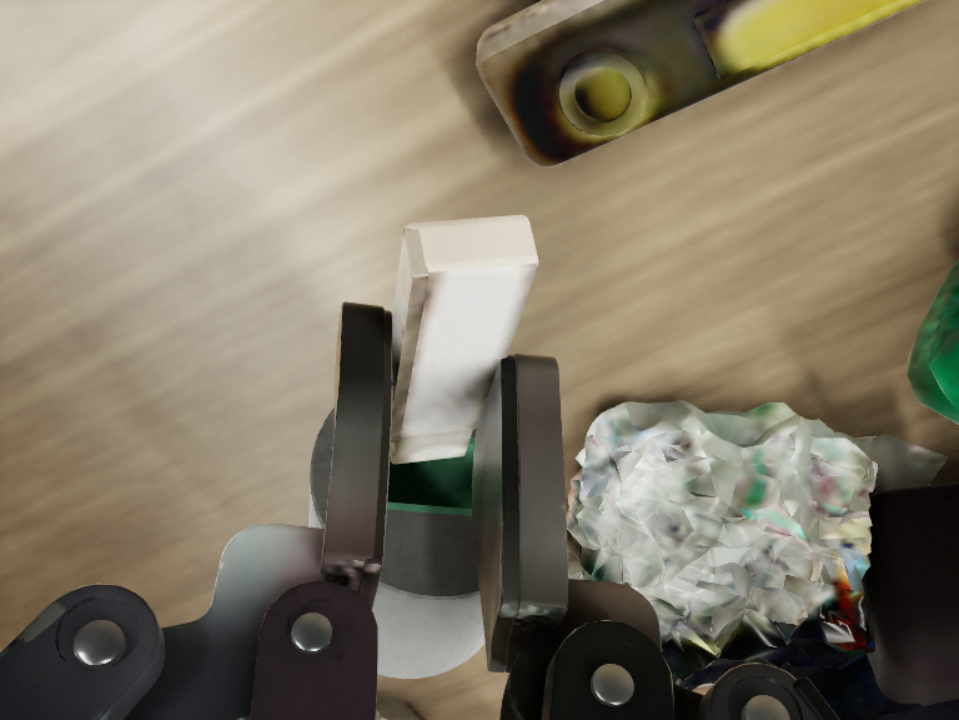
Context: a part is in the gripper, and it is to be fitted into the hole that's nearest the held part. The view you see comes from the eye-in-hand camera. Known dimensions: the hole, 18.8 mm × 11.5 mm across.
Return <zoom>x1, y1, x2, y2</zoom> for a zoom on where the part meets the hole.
<zoom>190, 200, 550, 560</zoom>
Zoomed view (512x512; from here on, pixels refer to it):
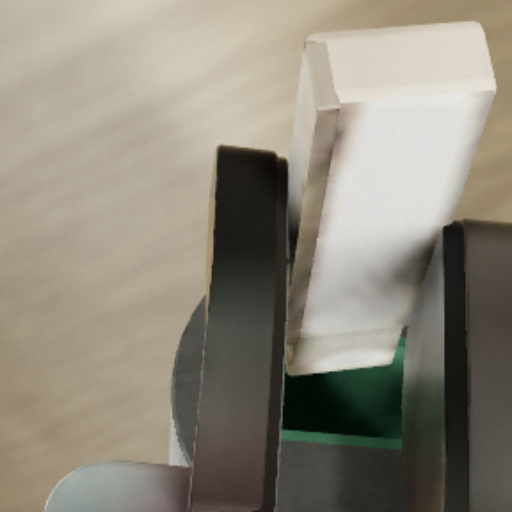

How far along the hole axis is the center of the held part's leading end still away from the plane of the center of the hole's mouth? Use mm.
7.5 mm

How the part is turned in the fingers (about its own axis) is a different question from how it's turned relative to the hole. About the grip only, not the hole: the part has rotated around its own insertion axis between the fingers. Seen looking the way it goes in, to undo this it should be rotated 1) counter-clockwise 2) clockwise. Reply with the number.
2

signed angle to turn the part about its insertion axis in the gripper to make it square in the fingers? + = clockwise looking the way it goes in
+12.3°

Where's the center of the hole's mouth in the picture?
(354, 389)

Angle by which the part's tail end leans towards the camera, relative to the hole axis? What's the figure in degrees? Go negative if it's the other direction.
0.6

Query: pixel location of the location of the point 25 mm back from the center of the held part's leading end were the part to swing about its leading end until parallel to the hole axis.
(363, 248)

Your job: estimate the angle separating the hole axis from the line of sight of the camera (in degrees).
22.5

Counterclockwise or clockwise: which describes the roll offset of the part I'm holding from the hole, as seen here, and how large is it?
Counterclockwise, 14.7°.

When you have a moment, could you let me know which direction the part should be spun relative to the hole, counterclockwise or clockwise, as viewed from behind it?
Clockwise

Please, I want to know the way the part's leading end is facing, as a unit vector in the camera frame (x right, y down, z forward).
[-0.13, 0.45, 0.88]

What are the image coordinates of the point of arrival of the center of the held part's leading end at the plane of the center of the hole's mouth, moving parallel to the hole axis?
(330, 378)

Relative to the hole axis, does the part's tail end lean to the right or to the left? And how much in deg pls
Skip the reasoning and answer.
0.5 deg left
